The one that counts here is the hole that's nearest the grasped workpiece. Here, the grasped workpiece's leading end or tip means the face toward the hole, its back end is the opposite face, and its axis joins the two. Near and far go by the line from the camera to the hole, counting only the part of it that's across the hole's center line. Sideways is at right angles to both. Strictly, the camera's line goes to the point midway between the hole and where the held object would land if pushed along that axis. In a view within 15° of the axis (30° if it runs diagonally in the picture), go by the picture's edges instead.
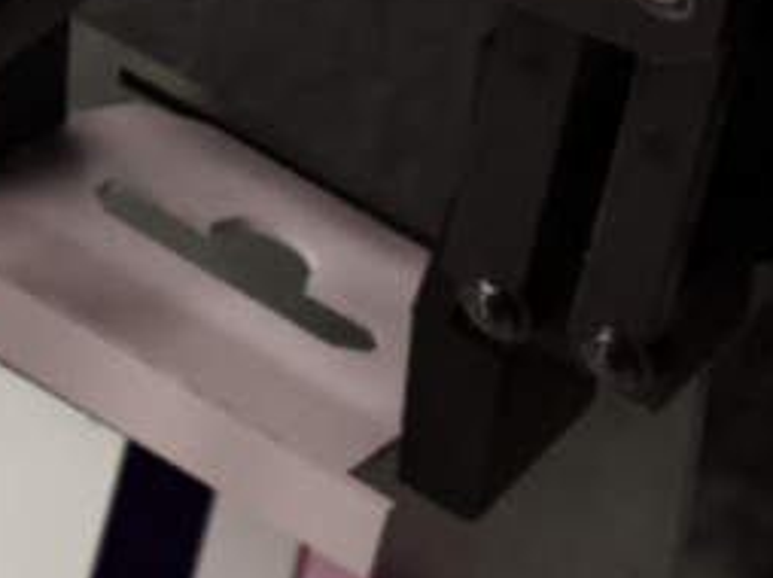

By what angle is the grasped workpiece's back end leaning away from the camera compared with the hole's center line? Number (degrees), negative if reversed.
-15

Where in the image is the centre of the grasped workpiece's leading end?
(336, 206)

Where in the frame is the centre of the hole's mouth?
(333, 193)

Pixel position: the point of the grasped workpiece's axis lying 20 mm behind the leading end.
(188, 303)

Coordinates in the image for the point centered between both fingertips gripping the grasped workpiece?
(231, 281)

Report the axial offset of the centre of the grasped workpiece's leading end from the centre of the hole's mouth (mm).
0.6

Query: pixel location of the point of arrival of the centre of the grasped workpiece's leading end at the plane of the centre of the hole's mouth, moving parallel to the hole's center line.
(341, 201)

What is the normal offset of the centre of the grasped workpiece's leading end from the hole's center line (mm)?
0.8
